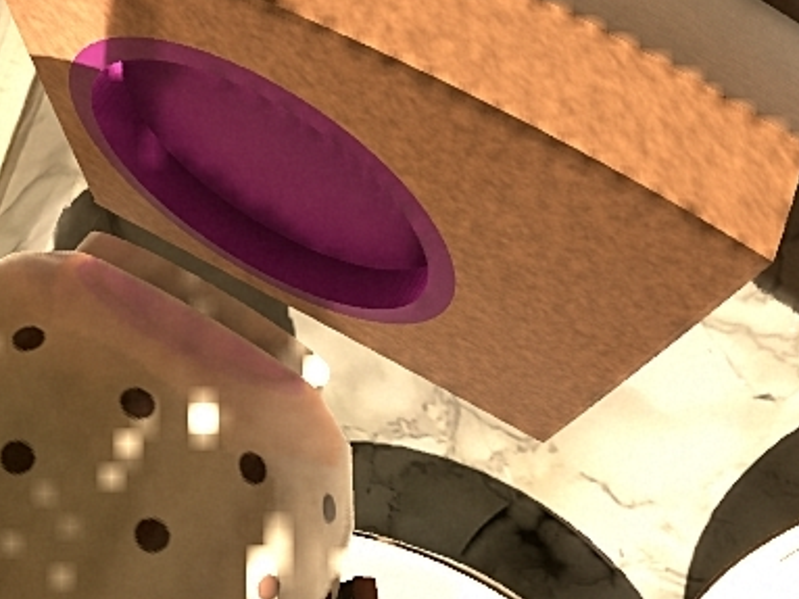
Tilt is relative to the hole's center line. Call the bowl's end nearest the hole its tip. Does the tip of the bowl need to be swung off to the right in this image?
Yes.
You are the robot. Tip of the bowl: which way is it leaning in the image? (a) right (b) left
b
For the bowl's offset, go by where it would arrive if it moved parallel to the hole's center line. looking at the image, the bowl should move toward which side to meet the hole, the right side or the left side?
the left side
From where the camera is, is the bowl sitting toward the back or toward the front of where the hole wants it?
back
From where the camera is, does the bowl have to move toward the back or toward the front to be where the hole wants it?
front
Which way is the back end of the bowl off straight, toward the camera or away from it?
Away from the camera, by 7.8°.
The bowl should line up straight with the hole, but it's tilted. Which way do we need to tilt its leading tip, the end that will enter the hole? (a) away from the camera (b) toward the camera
a
